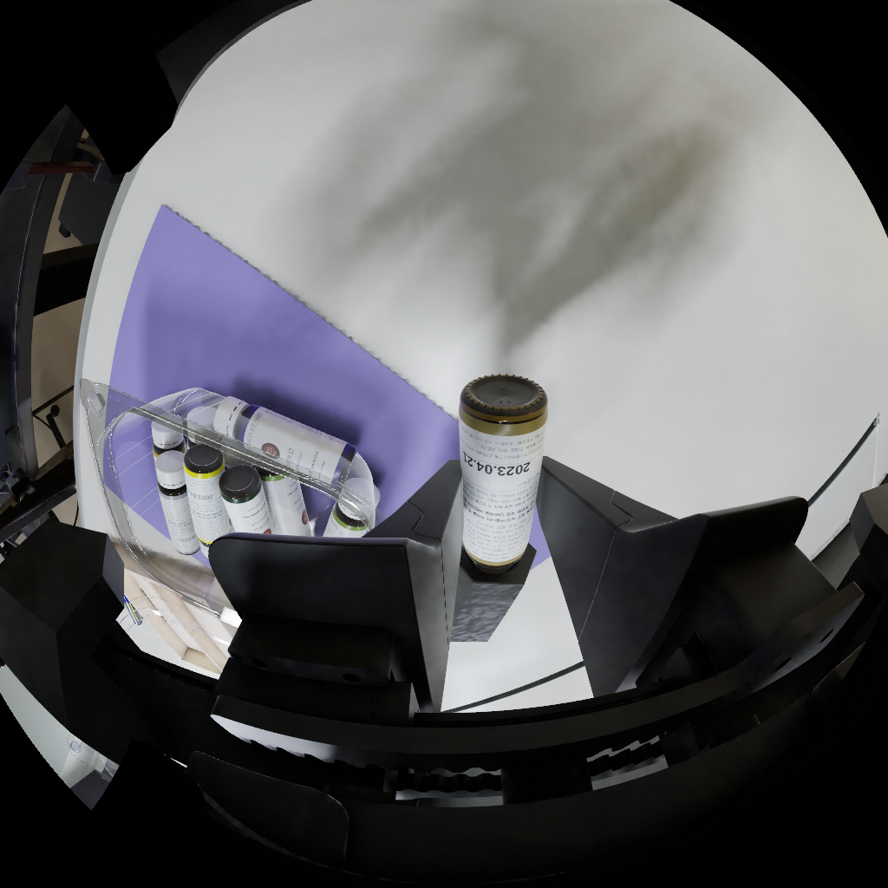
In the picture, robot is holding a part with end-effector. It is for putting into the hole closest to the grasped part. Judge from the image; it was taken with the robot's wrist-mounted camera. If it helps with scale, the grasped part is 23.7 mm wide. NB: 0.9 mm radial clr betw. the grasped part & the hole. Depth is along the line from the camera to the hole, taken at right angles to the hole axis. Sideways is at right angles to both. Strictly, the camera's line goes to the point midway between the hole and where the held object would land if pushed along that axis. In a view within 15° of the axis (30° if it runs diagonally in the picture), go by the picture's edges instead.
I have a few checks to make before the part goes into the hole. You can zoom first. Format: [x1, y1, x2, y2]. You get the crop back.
[290, 310, 650, 670]
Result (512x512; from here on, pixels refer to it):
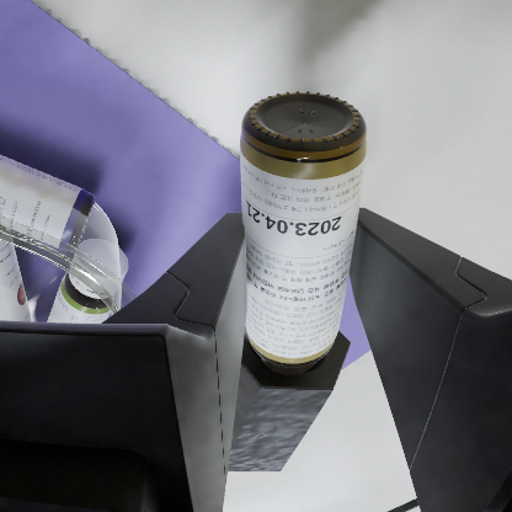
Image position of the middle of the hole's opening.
(287, 338)
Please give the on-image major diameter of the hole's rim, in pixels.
87 px
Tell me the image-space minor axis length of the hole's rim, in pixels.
61 px
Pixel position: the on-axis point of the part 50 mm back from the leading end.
(300, 202)
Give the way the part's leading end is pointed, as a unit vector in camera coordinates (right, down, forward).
[0.05, 0.81, 0.58]
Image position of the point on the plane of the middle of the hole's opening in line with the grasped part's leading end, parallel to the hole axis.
(284, 362)
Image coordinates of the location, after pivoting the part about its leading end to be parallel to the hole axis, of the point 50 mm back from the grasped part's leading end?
(356, 195)
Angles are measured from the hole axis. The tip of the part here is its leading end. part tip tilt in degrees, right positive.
12
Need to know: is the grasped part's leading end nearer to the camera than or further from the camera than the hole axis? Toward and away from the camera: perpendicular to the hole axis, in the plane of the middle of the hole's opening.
Nearer
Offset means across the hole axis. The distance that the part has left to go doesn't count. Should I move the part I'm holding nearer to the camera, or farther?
I should move it farther.
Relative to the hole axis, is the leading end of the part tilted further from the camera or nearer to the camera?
Further
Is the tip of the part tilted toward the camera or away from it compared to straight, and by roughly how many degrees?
Away from the camera, 10°
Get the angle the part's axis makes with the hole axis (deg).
16°
